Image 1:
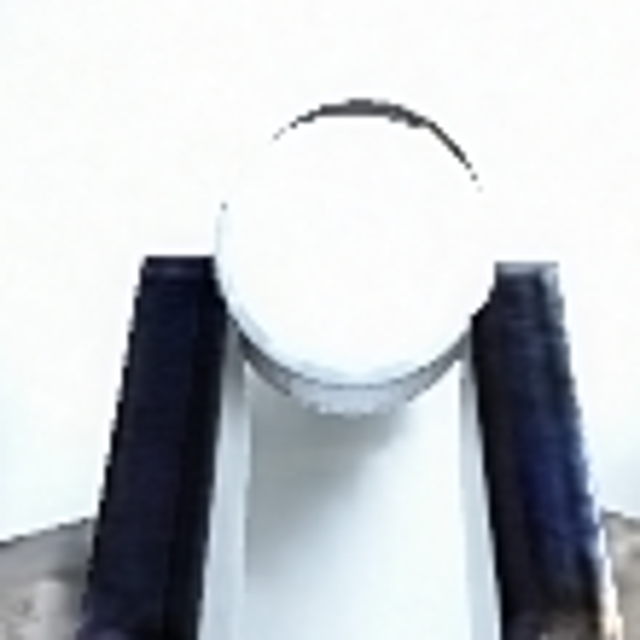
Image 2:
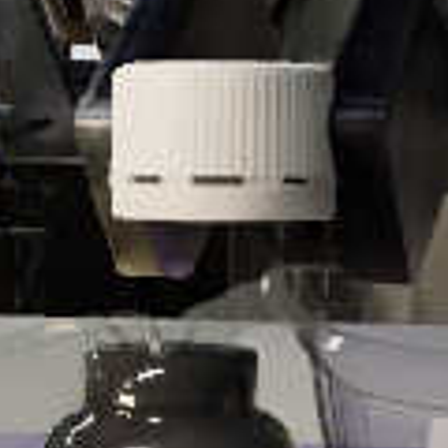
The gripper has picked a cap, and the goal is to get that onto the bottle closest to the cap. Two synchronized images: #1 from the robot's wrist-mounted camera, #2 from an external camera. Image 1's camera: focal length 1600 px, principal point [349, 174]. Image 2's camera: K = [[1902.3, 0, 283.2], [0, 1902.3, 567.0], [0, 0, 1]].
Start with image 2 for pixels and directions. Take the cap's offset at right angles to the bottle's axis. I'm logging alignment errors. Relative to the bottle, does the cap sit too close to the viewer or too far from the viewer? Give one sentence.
It sits too far from the viewer.
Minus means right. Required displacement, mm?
4.9 mm
